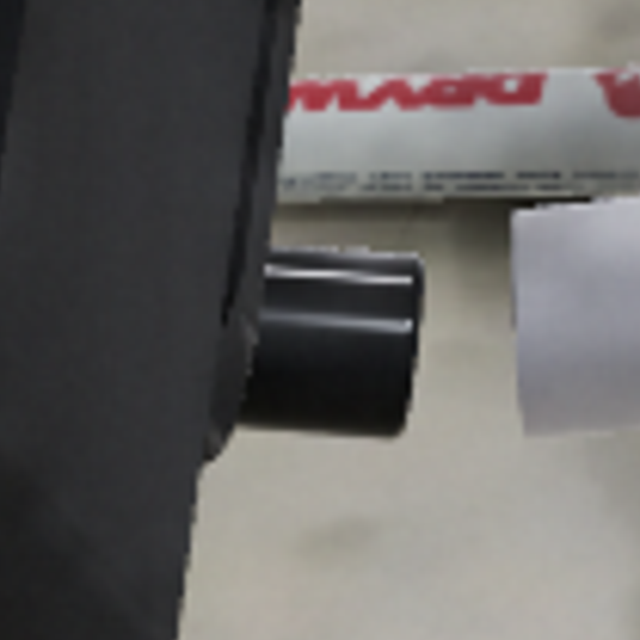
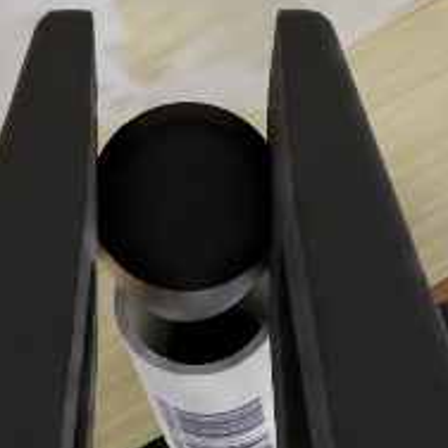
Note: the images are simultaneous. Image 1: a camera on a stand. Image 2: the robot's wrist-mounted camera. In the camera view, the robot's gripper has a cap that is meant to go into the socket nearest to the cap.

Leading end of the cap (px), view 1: (413, 349)
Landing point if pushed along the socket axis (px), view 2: (195, 276)

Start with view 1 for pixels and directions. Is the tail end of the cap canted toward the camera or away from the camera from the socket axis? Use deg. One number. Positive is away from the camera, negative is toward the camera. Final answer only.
-9

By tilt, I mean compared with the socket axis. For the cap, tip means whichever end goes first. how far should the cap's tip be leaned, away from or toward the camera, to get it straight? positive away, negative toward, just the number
-9°
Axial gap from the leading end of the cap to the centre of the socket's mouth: 6.5 mm

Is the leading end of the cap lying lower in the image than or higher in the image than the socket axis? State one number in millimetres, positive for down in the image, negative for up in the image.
0.8

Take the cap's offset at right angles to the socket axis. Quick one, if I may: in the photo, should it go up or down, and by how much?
Up, 0.8 mm
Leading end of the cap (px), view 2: (187, 249)
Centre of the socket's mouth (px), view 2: (198, 294)
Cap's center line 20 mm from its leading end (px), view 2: (187, 204)
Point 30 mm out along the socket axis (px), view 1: (48, 372)
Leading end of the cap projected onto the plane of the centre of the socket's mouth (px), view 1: (522, 338)

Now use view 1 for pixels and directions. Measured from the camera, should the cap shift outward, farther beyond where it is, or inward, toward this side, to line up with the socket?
Inward

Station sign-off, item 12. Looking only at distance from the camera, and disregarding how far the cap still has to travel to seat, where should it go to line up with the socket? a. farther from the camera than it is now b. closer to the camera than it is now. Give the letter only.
b
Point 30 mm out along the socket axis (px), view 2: (155, 150)
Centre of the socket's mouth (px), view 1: (520, 326)

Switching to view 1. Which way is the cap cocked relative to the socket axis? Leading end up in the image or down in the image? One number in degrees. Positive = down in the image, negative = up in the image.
10

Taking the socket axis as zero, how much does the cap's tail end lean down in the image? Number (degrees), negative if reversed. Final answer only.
-10
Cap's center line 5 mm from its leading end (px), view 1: (332, 343)
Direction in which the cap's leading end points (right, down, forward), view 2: [-0.11, 0.24, 0.96]
